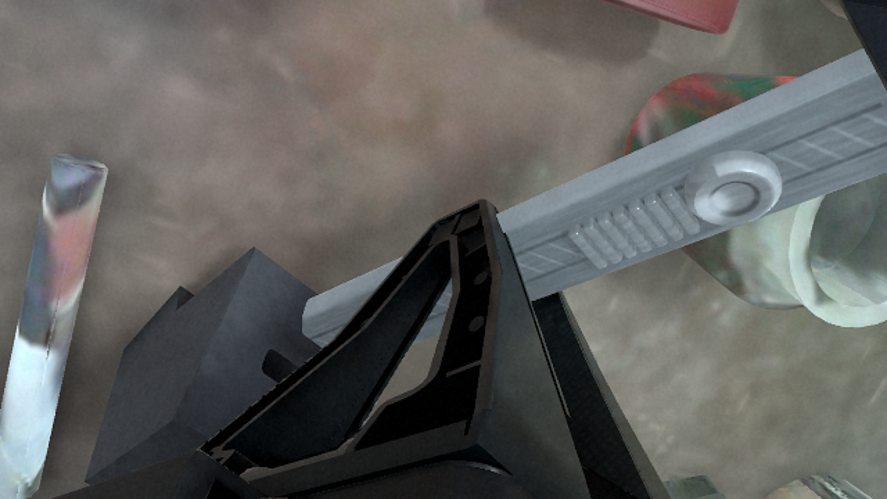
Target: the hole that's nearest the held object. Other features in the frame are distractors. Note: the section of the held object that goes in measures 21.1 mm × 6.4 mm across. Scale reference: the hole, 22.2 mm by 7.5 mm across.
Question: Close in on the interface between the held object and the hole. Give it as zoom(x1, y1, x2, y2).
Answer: zoom(90, 50, 520, 480)
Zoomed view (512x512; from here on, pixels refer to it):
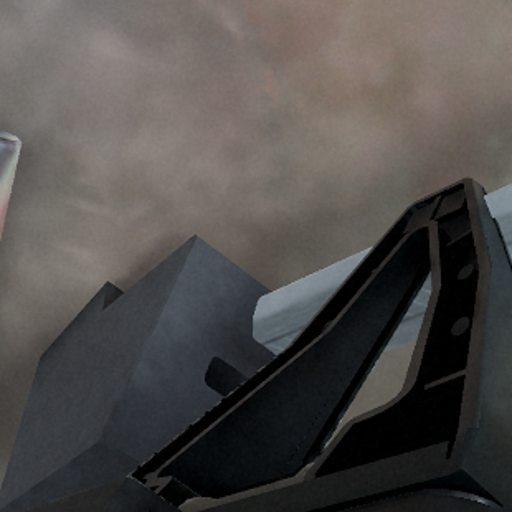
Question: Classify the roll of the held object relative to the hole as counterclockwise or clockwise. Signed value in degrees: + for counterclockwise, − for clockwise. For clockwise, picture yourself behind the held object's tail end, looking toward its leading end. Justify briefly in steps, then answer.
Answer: Across its leading end, its midline runs from (250,323) to (301,361)
Matched to the hole, that would run from (251,320) to (300,363)
So it's rolled about 5° counterclockwise
So: 5
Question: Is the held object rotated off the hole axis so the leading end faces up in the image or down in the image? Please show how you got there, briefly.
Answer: Leading end at (276,342)
10 mm back along its center line: (311,328)
If it were straight, that would be at (308,321)
The difference has a component of 8.0 px down in the image
At about 5.12 px/mm, that's 8.0 / 5.12 = 1.6 mm
Its tail end leans asin(1.6 / 10) = 9° that way, so its leading end points up in the image
So: up
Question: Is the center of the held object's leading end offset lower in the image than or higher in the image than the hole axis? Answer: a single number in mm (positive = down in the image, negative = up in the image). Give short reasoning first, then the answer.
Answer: Leading end at (276,342), hole at (251,397)
Gap along the axis ≈ 9.2 mm
Pushed straight in, it lands at (248,361)
Its miss has a component of 31.7 px up in the image
Scale that way ≈ 4.91 px/mm
Offset = 31.7 / 4.91 = 6.5 mm
So: -6.5
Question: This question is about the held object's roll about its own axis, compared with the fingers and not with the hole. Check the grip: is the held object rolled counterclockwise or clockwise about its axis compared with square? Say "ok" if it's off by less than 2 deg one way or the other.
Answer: counterclockwise
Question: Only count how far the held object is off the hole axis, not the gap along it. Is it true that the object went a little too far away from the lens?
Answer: Yes
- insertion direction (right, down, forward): [-0.71, 0.48, 0.51]
